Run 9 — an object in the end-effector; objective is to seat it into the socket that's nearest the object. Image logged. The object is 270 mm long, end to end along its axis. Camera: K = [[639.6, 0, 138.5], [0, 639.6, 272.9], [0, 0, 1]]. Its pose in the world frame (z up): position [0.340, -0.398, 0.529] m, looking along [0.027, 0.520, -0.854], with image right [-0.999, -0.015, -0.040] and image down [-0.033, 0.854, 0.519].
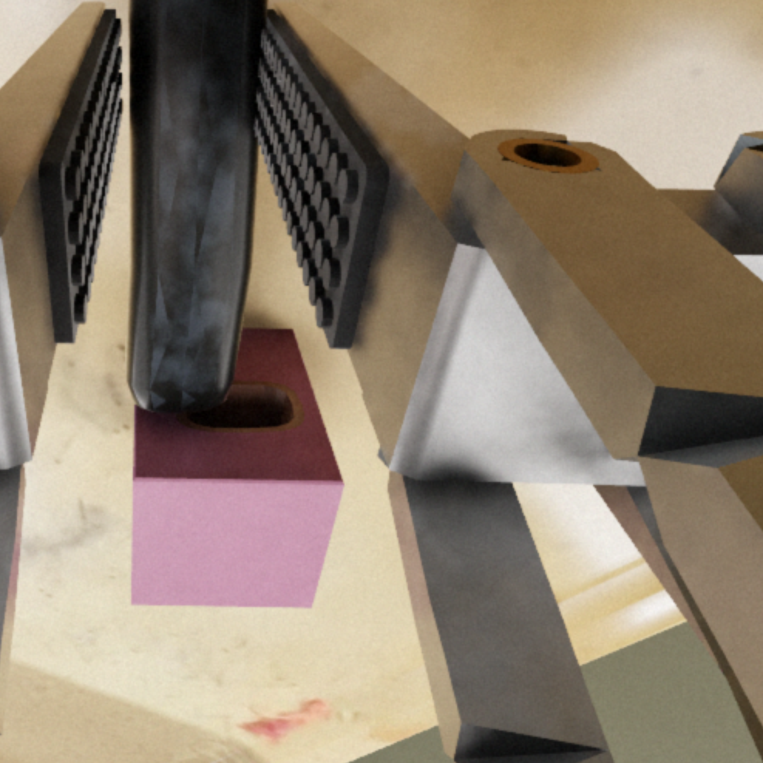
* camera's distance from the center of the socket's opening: 16.4 cm
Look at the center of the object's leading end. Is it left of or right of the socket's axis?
left
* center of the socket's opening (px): [237, 405]
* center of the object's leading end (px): [177, 402]
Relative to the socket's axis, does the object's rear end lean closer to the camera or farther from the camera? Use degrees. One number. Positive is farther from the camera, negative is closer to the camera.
1
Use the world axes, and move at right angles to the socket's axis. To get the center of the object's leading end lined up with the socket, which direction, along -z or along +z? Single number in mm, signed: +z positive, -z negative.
-1.4
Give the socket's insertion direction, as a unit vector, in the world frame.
[0.00, 1.00, 0.00]
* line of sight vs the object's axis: 48 degrees
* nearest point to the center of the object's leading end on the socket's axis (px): [238, 400]
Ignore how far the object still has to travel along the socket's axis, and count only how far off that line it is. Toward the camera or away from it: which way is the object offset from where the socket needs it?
Toward
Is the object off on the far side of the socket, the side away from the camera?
No
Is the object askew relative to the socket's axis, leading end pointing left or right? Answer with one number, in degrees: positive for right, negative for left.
1
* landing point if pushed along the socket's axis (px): [177, 407]
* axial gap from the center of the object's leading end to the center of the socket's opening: 1.6 mm
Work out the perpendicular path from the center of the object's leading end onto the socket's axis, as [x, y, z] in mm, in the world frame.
[-15.0, 0.0, -1.4]
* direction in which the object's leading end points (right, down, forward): [0.00, 0.86, 0.51]
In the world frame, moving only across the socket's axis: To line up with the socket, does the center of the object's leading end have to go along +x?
no
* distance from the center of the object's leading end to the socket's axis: 15.0 mm
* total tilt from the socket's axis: 1 degree
